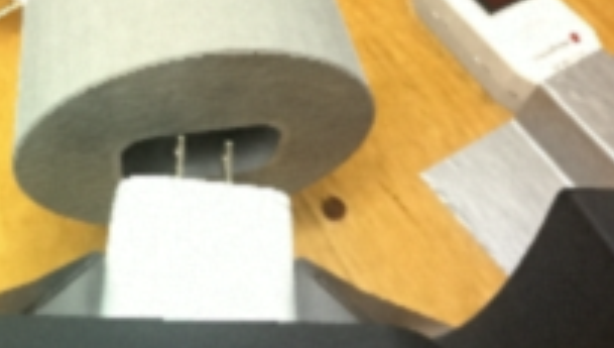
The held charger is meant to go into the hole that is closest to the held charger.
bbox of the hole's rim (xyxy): [121, 125, 280, 183]

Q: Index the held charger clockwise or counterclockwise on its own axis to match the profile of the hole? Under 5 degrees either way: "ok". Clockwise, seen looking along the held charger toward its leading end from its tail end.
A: counterclockwise

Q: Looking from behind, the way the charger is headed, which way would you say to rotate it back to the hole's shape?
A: Counterclockwise.

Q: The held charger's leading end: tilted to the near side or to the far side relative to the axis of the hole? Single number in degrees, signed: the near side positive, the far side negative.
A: 0
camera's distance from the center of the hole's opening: 18.6 cm

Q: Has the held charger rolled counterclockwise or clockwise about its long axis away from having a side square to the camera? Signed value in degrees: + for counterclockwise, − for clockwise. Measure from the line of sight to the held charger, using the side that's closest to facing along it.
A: -11

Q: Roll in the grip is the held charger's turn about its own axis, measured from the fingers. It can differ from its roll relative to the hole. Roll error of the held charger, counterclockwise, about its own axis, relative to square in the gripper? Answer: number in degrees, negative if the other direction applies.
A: -11

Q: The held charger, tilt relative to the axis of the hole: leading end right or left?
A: right

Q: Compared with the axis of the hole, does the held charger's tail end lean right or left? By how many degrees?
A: 11 degrees left
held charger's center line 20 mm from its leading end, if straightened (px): (215, 217)

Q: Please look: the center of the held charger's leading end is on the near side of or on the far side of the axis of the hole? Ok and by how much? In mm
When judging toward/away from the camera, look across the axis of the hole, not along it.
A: 12 mm to the near side
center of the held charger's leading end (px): (203, 139)
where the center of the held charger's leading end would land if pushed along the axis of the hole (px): (202, 135)
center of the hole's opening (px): (201, 155)
